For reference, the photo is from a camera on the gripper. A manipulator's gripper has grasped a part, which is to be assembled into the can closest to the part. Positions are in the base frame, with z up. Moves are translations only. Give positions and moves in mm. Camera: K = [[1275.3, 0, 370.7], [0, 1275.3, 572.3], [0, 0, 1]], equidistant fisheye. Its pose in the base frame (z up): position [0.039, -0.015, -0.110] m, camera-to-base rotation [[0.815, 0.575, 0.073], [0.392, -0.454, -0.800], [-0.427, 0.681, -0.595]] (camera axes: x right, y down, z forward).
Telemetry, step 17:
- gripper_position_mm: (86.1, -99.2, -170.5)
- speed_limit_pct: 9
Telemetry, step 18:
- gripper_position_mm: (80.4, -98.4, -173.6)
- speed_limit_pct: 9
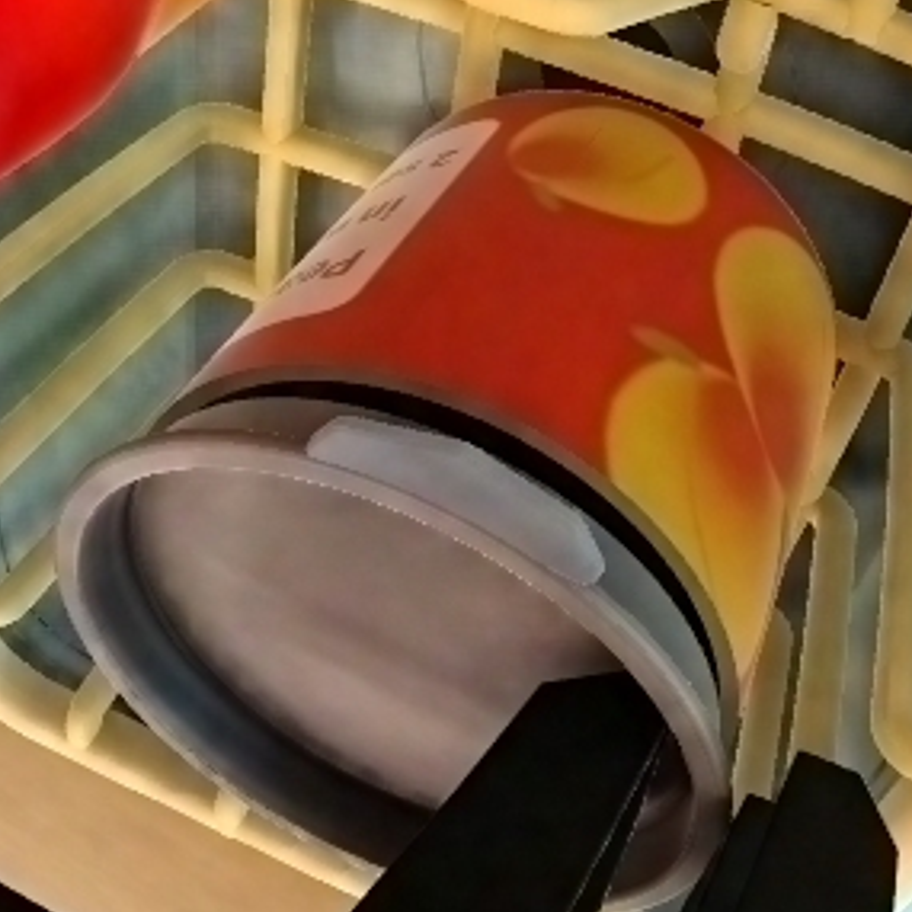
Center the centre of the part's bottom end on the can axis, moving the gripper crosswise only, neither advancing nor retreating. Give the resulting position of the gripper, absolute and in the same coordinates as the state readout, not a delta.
(81.0, -102.1, -173.6)

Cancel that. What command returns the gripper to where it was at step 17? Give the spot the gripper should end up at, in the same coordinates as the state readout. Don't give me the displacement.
(86.1, -99.2, -170.5)
